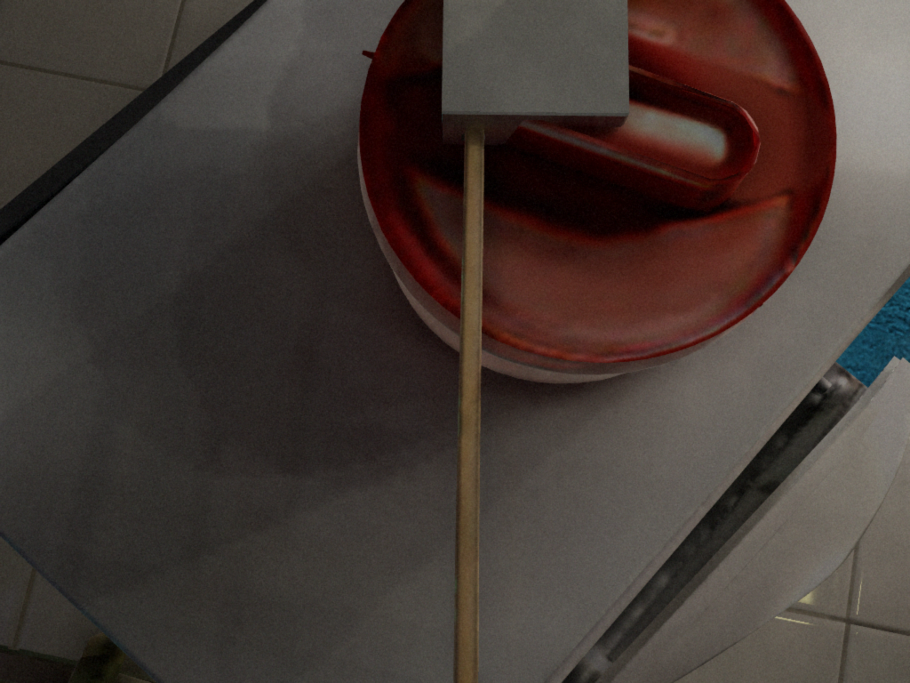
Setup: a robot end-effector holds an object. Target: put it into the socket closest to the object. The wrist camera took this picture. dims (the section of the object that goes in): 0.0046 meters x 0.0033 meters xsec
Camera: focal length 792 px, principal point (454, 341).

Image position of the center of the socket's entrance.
(473, 137)

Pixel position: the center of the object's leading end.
(474, 131)

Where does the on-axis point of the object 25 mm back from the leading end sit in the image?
(473, 228)

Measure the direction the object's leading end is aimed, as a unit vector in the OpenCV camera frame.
[0.02, -0.96, 0.26]

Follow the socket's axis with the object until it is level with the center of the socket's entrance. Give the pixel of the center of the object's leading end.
(474, 127)

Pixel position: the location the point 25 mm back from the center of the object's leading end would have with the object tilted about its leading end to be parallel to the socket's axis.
(473, 233)

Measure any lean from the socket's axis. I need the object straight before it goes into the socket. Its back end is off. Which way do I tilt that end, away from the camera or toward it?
Away from the camera.

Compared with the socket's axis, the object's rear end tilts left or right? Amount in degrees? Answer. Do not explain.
0 degrees

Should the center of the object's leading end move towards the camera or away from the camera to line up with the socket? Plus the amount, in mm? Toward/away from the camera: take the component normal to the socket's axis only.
6 mm away

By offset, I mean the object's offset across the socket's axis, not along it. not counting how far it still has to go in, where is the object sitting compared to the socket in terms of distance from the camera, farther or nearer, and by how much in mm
nearer, 6 mm
